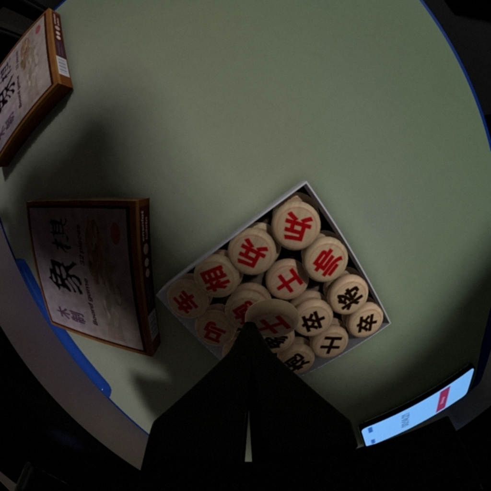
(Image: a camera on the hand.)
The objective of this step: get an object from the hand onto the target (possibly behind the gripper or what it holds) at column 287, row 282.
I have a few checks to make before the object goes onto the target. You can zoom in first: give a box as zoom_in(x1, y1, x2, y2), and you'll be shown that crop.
zoom_in(220, 260, 350, 390)
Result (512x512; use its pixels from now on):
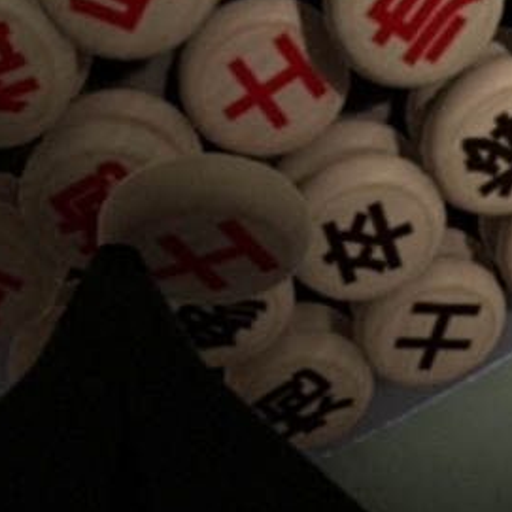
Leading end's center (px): (205, 208)
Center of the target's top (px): (266, 88)
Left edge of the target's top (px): (185, 99)
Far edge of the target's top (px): (274, 159)
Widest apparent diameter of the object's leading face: 196 px
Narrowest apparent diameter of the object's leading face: 115 px
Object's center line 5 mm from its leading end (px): (204, 240)
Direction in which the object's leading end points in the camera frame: [0.09, -0.61, 0.79]
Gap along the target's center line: 26.4 mm
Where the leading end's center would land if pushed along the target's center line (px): (200, 116)

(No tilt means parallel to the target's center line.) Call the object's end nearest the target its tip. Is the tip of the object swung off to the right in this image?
Yes.

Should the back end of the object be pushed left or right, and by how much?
Right, 5°

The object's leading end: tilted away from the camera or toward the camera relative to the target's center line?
Toward

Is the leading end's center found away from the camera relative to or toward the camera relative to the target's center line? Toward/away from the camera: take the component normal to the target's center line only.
Away

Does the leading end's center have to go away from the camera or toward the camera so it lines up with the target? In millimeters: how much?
Toward, 3.1 mm
